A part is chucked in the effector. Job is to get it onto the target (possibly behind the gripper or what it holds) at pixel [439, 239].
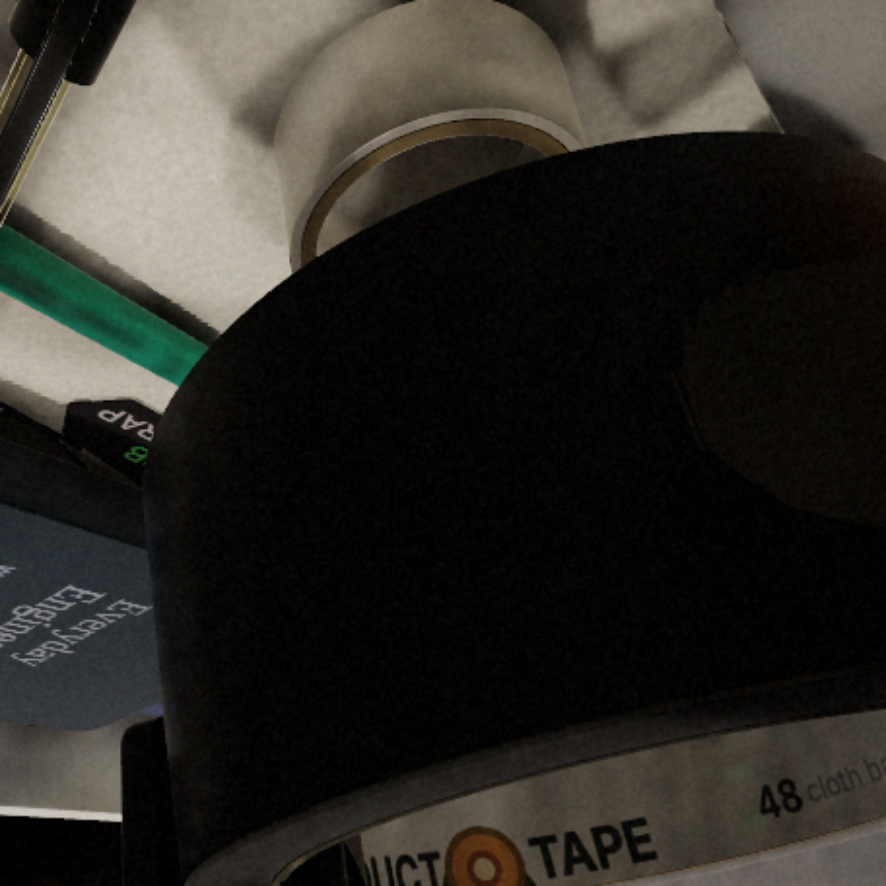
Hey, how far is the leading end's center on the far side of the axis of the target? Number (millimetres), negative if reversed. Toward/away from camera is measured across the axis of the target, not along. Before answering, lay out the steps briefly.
Leading end at (522, 457), target at (439, 239)
Gap along the axis ≈ 47.4 mm
Pushed straight on, it lands at (454, 173)
Its miss has a component of 58.5 px toward the camera
Scale that way ≈ 4.58 px/mm
Offset = 58.5 / 4.58 = 12.8 mm
Answer: -12.8
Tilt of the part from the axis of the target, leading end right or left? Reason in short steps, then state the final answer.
Leading end at (522, 457)
50 mm back along its center line: (639, 844)
If it were straight, that would be at (615, 851)
The difference has a component of 24.1 px right
At about 9.63 px/mm, that's 24.1 / 9.63 = 2.5 mm
Its tail end leans asin(2.5 / 50) = 3° that way, so its leading end points left
Answer: left
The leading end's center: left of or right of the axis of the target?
right
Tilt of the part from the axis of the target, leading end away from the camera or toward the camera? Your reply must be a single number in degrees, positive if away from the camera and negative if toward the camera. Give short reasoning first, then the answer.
If it were straight, the part would be seen about 63° from end-on
It's seen about 60° from end-on
Its tail end leans 63 - 60 = 3° toward the camera, so its leading end points away from the camera
Answer: 3
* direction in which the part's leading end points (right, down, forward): [-0.15, -0.90, 0.40]
